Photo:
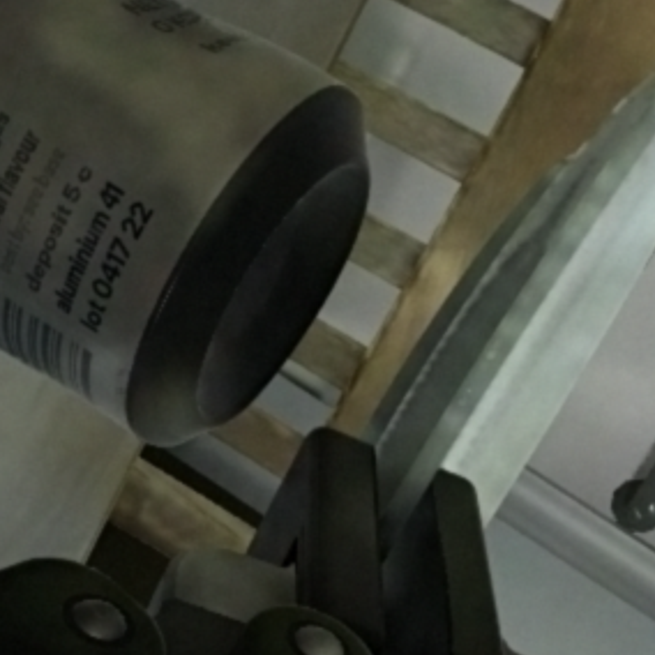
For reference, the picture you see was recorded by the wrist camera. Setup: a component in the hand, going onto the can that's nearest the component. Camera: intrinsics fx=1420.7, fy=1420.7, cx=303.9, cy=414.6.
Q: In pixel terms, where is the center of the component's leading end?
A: (441, 380)
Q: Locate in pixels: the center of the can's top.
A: (279, 302)
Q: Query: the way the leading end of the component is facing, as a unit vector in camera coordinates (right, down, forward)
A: [-0.82, -0.53, 0.20]
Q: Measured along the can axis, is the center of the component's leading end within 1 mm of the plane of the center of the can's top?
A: no
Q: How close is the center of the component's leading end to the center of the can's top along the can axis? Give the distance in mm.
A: 30.3 mm
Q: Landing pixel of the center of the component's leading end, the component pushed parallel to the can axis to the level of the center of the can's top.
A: (279, 276)
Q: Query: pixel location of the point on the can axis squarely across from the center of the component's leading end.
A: (435, 403)
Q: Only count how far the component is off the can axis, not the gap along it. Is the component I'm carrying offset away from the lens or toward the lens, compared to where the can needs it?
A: It's offset toward the lens.
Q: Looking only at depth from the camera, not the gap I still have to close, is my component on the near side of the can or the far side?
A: It's on the near side.
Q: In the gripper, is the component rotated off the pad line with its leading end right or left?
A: left
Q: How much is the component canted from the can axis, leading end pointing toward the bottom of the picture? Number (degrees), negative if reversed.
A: +1
